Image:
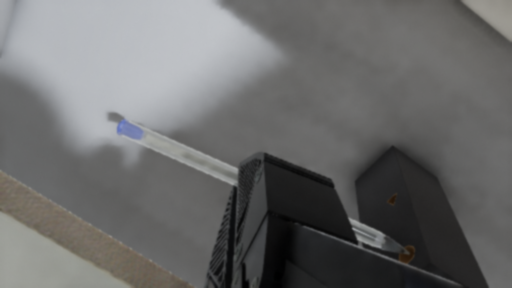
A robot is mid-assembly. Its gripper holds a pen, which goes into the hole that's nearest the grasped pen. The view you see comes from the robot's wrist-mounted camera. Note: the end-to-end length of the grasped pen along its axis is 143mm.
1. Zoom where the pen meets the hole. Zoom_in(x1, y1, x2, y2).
zoom_in(340, 178, 450, 288)
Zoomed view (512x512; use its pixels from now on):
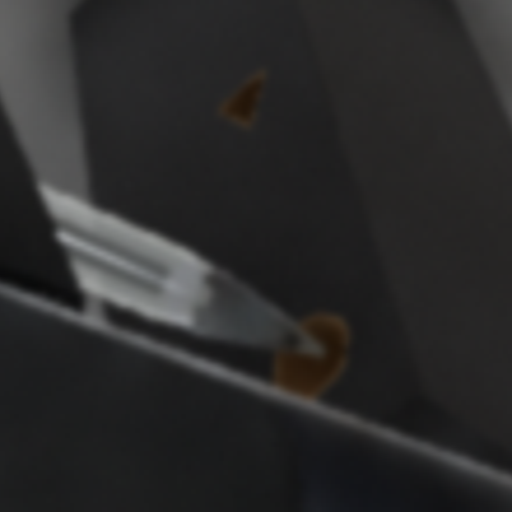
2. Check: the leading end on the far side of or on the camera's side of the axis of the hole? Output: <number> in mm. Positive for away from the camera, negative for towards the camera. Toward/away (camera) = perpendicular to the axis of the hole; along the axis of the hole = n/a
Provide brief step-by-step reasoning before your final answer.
Leading end at (321, 351), hole at (309, 358)
Gap along the axis ≈ 2.2 mm
Pushed straight in, it lands at (338, 362)
Its miss has a component of 26.0 px towards the camera
Scale that way ≈ 6.46 px/mm
Offset = 26.0 / 6.46 = 4.0 mm
Answer: -4.0
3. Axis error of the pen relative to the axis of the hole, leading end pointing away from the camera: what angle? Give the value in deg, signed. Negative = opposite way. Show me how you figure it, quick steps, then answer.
If it were straight, the pen would be seen about 55° from end-on
It's seen about 62° from end-on
Its rear end leans 62 - 55 = 7° away from the camera, so its leading end points towards the camera
Answer: -7
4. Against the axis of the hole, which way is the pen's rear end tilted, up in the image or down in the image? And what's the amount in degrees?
down, 10°
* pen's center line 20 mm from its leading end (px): (138, 270)
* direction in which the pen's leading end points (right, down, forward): [0.91, 0.41, 0.03]
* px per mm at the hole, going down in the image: 9.9
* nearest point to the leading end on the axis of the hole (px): (293, 347)
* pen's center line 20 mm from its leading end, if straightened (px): (165, 245)
